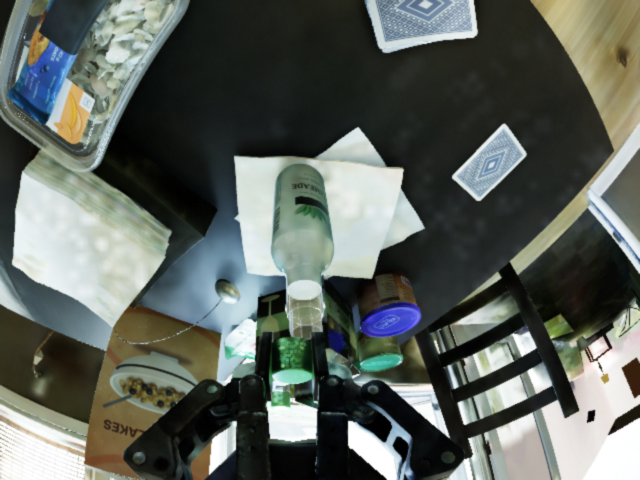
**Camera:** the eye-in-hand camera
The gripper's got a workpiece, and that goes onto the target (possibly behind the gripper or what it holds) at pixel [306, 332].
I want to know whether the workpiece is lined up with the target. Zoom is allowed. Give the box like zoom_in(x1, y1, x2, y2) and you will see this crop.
zoom_in(230, 290, 340, 400)
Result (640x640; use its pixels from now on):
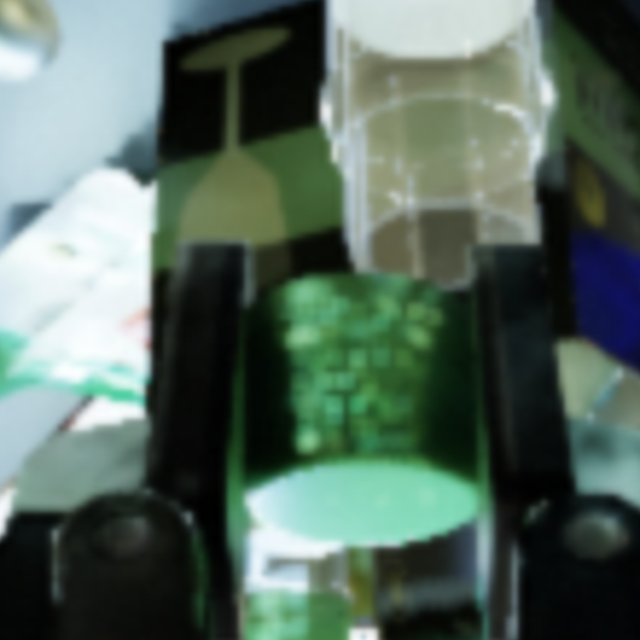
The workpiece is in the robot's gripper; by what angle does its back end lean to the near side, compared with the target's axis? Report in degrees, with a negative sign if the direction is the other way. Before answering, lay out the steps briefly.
If it were straight, the workpiece would be seen about 65° from end-on
It's seen about 61° from end-on
Its back end leans 65 - 61 = 4° to the near side, so its leading end points to the far side
So: 4
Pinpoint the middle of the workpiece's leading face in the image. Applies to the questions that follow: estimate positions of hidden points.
x=356, y=331
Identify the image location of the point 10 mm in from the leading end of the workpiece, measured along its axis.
x=359, y=417
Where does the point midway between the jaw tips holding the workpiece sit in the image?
x=361, y=309
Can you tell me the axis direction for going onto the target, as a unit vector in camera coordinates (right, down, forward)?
[-0.07, -0.70, 0.71]
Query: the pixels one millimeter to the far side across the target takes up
4.4
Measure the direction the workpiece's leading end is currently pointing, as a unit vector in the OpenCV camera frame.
[-0.08, -0.65, 0.76]
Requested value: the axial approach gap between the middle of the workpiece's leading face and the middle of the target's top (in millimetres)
7.7 mm
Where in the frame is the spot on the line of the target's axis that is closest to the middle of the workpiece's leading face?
x=450, y=314
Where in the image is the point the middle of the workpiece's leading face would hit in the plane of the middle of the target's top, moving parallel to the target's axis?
x=355, y=265
